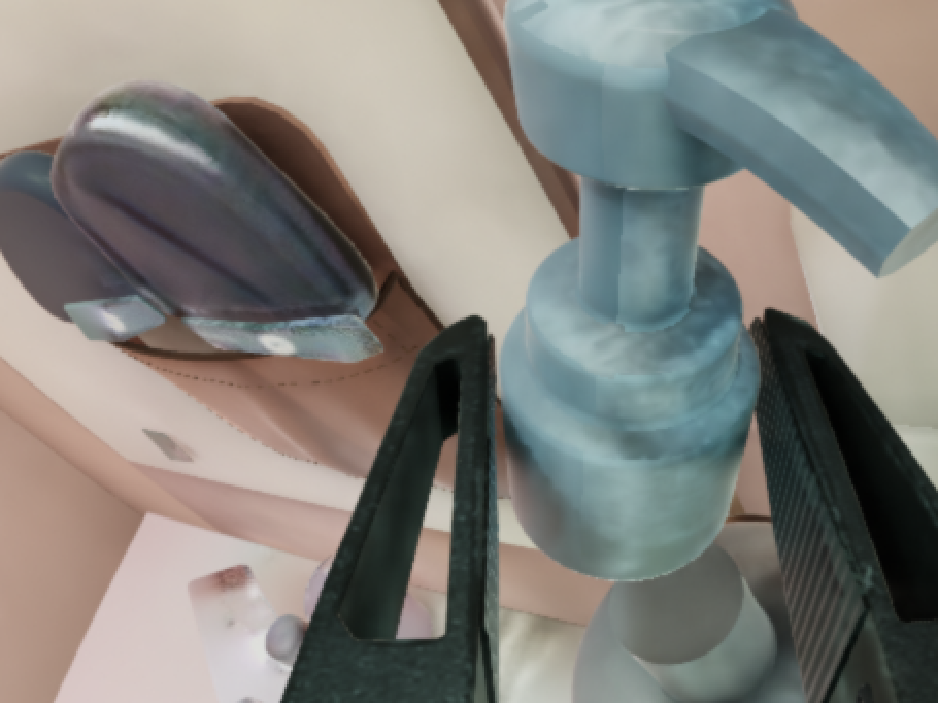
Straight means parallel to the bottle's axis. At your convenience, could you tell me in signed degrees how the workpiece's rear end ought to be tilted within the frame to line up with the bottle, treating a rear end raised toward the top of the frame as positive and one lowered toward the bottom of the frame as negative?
-3°
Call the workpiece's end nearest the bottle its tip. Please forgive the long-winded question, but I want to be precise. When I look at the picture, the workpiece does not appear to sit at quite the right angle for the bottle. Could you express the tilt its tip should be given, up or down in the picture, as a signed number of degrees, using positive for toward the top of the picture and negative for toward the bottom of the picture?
+3°
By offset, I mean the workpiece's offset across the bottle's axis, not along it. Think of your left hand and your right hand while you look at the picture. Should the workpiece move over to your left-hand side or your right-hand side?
It should move over to the left-hand side.
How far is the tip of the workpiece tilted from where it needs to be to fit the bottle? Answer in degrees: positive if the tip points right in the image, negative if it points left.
-22°
